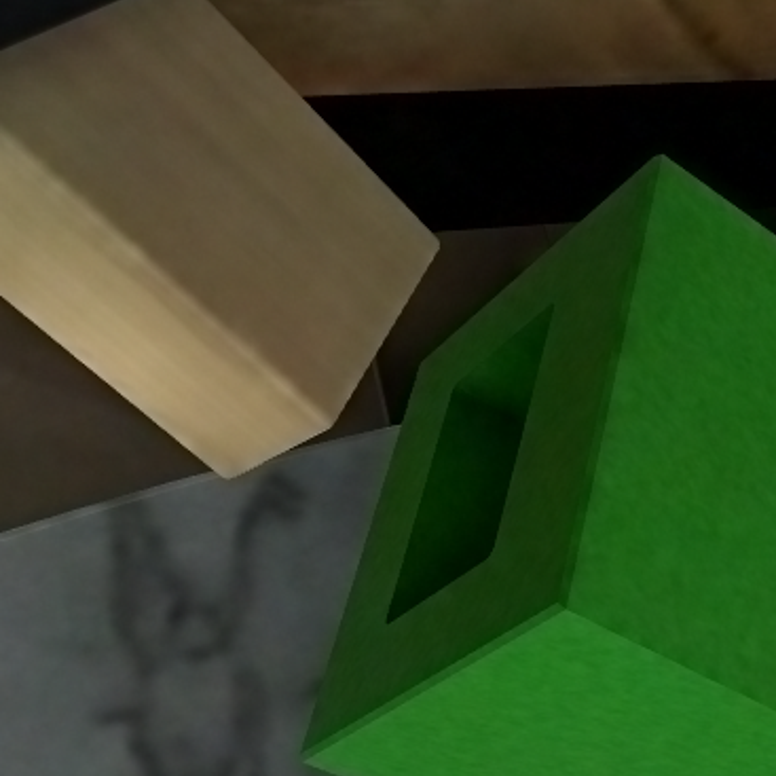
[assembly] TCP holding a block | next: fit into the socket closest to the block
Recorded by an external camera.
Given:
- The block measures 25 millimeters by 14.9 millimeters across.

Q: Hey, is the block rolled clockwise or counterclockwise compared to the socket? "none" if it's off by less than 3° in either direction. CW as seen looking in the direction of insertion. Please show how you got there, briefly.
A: Across its leading end, its midline runs from (277, 458) to (393, 272)
Matched to the socket, that would run from (275, 459) to (395, 271)
So it's rolled about 1° counterclockwise
Final answer: none
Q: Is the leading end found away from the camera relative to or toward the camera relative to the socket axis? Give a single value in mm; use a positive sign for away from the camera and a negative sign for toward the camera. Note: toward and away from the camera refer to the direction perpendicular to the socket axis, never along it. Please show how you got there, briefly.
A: Leading end at (339, 359), socket at (470, 461)
Gap along the axis ≈ 15.9 mm
Pushed straight in, it lands at (493, 443)
Its miss has a component of 11.2 px toward the camera
Scale that way ≈ 3.51 px/mm
Offset = 11.2 / 3.51 = 3.2 mm
Final answer: -3.2
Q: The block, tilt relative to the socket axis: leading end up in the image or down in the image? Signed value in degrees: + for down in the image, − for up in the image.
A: 15
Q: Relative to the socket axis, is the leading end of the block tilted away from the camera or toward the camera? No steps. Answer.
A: away
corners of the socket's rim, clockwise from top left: (453, 385), (556, 299), (491, 555), (383, 627)
